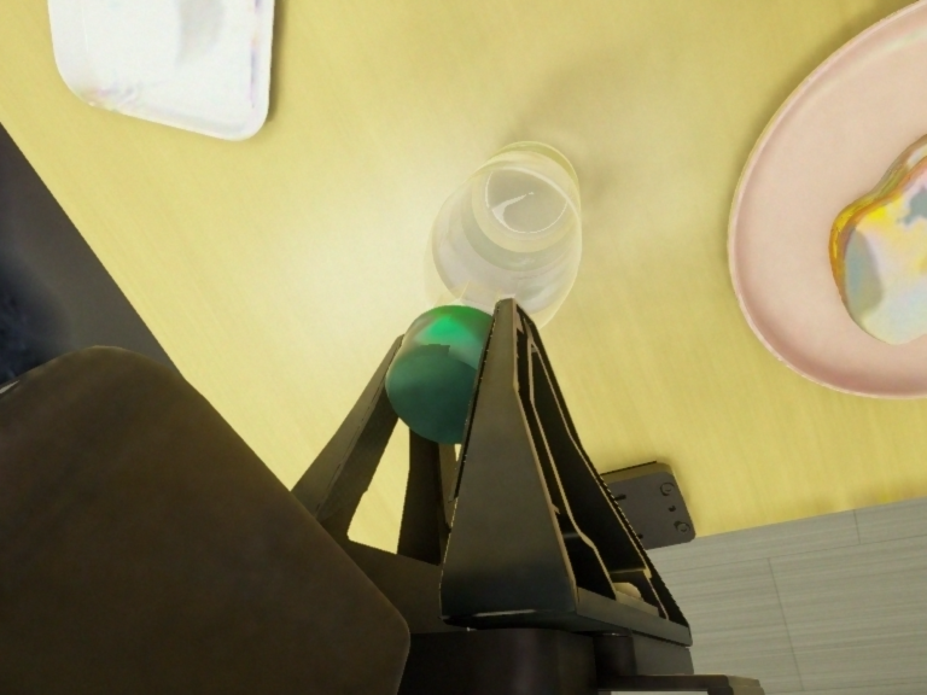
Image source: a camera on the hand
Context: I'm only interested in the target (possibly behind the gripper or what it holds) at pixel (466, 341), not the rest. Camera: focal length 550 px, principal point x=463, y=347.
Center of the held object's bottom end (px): x=461, y=357
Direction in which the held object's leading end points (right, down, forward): [0.22, -0.55, 0.80]
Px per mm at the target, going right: 3.7
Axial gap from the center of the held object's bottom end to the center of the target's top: 5 mm
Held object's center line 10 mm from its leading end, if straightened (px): x=454, y=376
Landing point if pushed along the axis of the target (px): x=464, y=349
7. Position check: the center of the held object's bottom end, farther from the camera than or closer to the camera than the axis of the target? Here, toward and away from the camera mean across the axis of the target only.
Farther
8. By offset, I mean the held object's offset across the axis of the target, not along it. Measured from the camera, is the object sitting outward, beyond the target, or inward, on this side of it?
Outward
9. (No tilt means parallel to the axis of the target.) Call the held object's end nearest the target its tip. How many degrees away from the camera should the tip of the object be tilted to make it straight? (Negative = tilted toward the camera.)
8.3°
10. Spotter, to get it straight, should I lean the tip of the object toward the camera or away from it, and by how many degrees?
Away from the camera, 8.3°
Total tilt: 8.3°
